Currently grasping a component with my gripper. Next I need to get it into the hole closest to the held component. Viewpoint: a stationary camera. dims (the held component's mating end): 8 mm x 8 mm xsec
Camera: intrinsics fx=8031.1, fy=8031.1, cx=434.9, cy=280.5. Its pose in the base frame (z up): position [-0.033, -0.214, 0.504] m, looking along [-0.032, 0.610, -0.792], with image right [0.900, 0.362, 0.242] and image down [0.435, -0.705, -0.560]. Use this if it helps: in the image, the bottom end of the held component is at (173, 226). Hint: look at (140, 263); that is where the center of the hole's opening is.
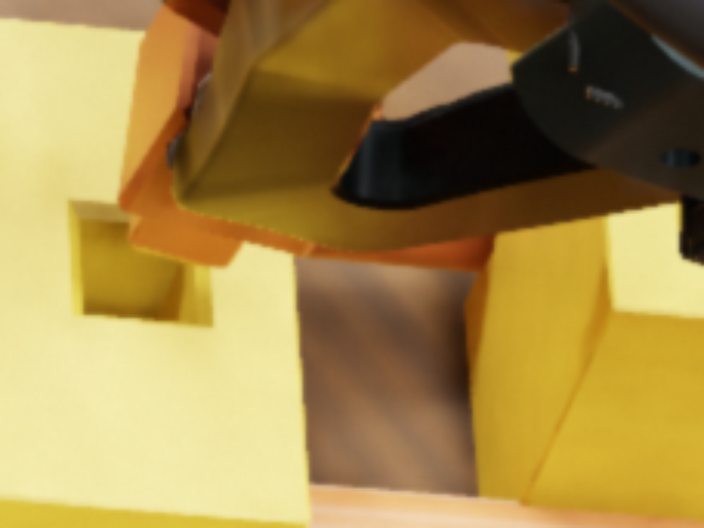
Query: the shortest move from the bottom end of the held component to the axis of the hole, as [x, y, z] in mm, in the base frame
[-1.2, -1.4, 0.0]
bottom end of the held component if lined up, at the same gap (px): (152, 233)
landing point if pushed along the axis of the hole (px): (162, 257)
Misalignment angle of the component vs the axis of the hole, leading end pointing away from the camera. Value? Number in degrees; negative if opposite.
6.9
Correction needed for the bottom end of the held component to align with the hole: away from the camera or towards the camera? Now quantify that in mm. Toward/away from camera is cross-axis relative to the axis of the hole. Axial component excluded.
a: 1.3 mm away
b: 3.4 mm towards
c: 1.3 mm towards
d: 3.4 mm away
c
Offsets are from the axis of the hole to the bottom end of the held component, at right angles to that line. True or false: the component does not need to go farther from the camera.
True
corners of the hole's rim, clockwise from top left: (75, 205), (199, 217), (206, 322), (80, 311)
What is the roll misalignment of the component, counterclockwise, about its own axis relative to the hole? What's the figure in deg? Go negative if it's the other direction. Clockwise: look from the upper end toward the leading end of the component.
-7.8
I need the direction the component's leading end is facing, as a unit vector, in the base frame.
[-0.12, 0.11, -0.99]
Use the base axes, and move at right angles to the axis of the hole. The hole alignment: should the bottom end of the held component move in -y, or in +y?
-y
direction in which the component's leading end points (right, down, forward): [-0.31, 0.43, 0.85]
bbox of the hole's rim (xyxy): [75, 205, 206, 322]
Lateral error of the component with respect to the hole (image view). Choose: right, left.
Right
